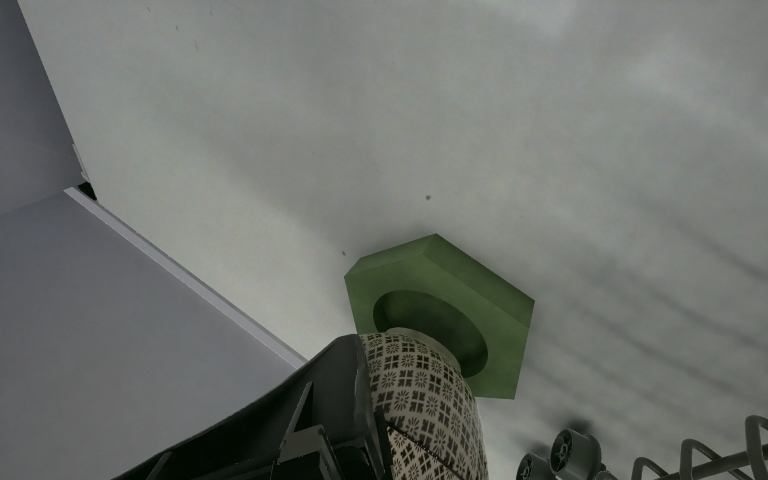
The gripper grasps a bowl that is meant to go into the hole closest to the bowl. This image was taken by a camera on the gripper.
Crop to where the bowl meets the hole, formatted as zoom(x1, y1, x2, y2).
zoom(320, 220, 530, 430)
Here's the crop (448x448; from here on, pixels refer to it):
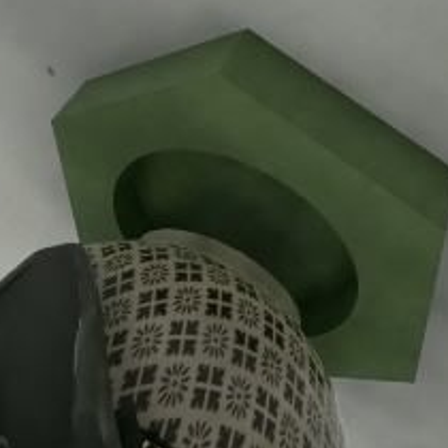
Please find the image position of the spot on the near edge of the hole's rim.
(263, 171)
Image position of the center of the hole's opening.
(226, 249)
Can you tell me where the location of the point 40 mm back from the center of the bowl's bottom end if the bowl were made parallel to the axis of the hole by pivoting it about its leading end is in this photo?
(156, 405)
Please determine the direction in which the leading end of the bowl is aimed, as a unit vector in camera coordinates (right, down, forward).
[0.47, -0.62, 0.63]
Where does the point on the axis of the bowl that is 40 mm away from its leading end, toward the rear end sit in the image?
(155, 412)
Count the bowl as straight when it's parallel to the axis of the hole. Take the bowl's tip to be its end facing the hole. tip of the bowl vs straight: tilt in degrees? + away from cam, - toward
-6°
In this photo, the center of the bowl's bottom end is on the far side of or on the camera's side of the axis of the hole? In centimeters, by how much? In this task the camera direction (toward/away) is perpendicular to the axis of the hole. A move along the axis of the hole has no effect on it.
Far side, 1.0 cm
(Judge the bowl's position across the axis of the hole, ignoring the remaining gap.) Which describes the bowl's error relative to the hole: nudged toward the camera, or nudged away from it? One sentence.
It's nudged away from the camera.
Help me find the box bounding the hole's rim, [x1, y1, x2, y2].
[113, 149, 357, 338]
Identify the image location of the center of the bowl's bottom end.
(215, 285)
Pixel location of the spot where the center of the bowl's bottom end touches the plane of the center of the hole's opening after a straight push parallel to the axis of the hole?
(223, 270)
